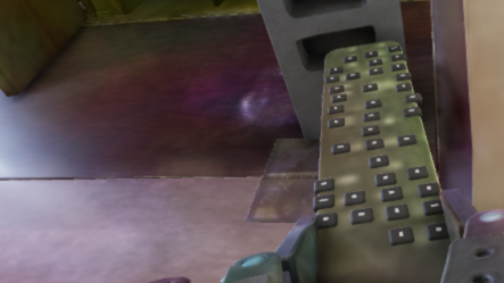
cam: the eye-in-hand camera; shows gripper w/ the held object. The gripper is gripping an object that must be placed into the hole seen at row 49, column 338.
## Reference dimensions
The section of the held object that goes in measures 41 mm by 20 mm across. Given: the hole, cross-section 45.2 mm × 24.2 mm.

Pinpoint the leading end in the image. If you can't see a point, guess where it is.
(364, 58)
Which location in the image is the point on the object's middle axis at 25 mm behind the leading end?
(366, 82)
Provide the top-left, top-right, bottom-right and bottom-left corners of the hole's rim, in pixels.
(294, 38), (373, 24), (379, 60), (305, 73)
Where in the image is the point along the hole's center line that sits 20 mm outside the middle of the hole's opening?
(338, 69)
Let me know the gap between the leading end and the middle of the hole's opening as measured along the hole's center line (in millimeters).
12 mm
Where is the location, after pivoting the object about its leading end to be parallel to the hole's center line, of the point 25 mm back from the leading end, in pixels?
(367, 85)
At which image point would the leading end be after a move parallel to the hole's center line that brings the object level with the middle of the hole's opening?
(363, 46)
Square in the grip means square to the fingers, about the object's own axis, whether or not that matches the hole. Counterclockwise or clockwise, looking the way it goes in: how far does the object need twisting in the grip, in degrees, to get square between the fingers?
counterclockwise, 2 degrees
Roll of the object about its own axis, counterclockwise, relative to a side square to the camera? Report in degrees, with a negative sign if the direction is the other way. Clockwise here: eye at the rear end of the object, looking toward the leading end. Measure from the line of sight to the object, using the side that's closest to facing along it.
4
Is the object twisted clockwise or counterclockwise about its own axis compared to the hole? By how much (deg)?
clockwise, 1°
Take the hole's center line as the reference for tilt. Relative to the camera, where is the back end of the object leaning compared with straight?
Toward the camera
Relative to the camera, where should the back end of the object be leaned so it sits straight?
Away from the camera
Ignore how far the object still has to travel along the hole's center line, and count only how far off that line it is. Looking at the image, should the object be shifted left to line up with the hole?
Yes
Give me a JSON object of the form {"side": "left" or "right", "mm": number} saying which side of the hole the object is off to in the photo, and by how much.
{"side": "right", "mm": 14}
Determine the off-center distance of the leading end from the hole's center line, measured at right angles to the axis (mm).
14 mm
